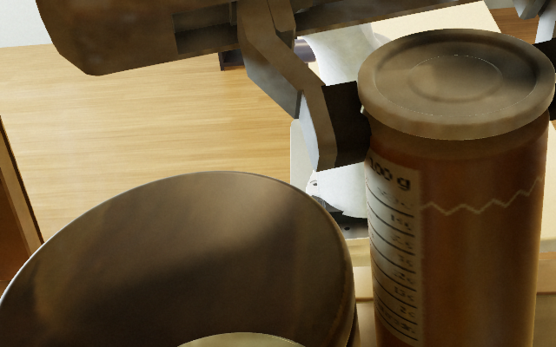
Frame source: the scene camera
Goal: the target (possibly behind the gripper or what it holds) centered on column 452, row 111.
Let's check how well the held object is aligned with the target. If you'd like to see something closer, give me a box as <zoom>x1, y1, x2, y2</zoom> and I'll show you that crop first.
<zoom>256, 0, 556, 300</zoom>
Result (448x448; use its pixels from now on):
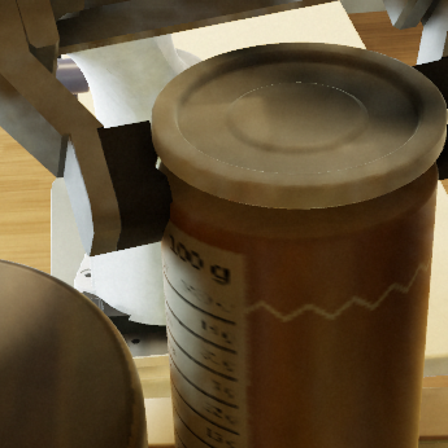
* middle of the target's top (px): [294, 166]
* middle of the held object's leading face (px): [295, 129]
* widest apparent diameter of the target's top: 281 px
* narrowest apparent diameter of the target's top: 134 px
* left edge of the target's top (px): [155, 168]
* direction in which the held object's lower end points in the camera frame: [0.11, 0.80, 0.59]
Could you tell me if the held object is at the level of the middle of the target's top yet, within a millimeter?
no
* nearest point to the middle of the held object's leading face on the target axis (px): [294, 129]
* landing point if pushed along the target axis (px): [295, 167]
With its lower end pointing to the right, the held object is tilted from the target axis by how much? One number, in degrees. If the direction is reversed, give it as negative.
-1.1
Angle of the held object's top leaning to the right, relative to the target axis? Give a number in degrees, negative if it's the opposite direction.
+1.1
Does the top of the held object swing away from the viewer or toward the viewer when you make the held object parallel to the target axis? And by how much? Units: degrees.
away, 3.5°
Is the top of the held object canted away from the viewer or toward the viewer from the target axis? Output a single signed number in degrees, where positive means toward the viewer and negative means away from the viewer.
+3.5
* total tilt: 3.6°
